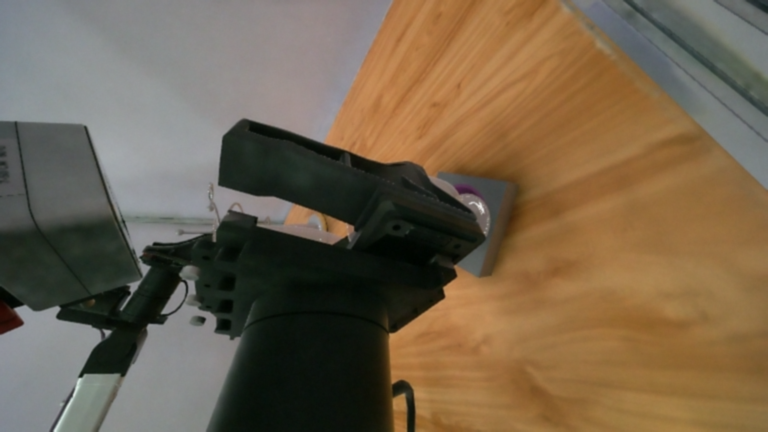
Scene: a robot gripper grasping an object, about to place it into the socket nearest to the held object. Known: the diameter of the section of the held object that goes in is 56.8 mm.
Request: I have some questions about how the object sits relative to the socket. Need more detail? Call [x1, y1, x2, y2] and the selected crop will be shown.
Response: [410, 170, 550, 310]
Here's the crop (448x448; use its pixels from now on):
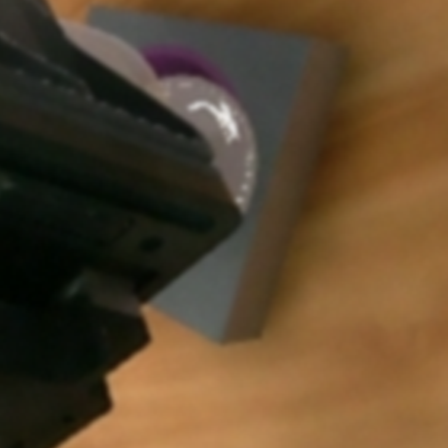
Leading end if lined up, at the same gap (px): (144, 146)
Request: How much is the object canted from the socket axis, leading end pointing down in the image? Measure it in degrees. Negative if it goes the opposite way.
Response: 3
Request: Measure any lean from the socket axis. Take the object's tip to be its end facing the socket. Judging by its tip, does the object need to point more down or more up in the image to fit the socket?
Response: up
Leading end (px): (175, 167)
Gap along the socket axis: 3.0 mm
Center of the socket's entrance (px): (150, 147)
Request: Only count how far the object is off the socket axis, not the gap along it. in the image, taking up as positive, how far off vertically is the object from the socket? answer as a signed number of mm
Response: -5.8 mm
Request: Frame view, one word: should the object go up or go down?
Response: up
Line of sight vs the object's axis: 38 degrees
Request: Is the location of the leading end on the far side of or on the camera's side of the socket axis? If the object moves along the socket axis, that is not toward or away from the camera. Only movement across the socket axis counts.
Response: Camera's side
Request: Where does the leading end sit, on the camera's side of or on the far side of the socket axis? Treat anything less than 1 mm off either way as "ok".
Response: Camera's side
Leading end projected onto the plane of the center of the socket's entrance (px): (181, 167)
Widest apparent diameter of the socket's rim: 186 px
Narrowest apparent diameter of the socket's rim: 155 px
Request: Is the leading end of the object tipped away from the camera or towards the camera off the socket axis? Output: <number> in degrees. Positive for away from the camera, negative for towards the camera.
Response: -2
